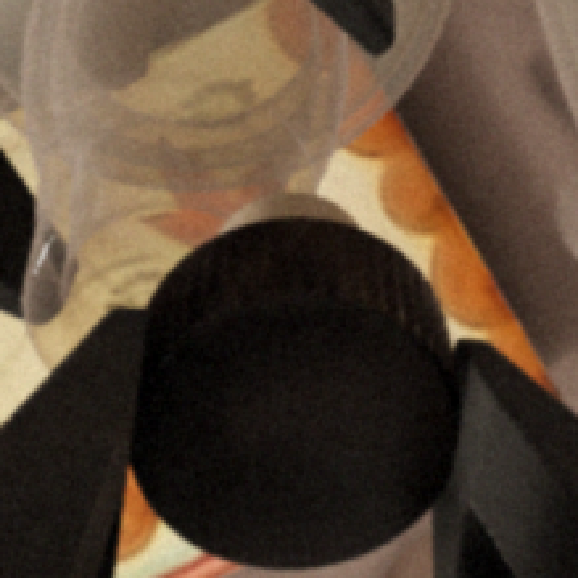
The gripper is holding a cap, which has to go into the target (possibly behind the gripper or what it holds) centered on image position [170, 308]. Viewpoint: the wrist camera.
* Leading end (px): [290, 254]
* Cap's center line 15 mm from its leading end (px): [293, 349]
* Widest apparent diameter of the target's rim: 226 px
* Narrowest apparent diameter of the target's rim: 188 px
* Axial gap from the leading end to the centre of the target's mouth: 3 mm
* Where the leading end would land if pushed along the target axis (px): [289, 236]
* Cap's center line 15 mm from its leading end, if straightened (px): [295, 349]
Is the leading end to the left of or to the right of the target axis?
Right
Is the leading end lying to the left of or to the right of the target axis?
Right
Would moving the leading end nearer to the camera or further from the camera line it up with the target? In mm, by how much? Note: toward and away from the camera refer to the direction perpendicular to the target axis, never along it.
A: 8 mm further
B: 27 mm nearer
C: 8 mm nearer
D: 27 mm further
A
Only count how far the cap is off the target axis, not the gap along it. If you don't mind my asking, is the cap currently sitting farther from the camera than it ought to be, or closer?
closer
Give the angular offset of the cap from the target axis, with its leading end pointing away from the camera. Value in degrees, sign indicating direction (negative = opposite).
0.3
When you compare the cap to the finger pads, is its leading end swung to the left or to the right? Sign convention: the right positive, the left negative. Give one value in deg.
-0.3
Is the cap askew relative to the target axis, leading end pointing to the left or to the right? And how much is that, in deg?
0.8° right
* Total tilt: 0.8°
